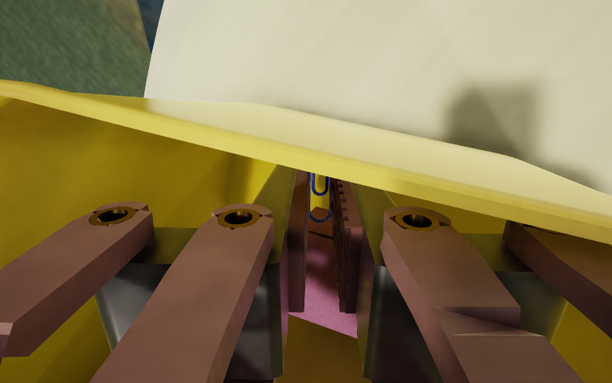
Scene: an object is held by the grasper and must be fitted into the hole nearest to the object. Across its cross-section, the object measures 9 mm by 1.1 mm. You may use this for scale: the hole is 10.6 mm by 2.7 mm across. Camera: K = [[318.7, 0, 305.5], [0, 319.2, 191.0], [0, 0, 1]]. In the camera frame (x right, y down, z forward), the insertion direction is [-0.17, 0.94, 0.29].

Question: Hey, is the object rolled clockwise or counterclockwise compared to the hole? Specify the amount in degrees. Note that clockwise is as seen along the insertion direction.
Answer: counterclockwise, 11°
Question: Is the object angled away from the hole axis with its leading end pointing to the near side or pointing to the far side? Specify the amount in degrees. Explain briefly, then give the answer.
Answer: If it were straight, the object would be seen about 68° from end-on
It's seen about 79° from end-on
Its back end leans 79 - 68 = 11° to the far side, so its leading end points to the near side
Answer: near side, 11°
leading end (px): (319, 222)
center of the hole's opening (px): (321, 235)
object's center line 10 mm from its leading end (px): (319, 194)
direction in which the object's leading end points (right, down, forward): [-0.01, 0.99, 0.10]
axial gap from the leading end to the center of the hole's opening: 4.6 mm
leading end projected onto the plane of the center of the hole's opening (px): (316, 234)
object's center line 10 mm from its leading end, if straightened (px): (324, 196)
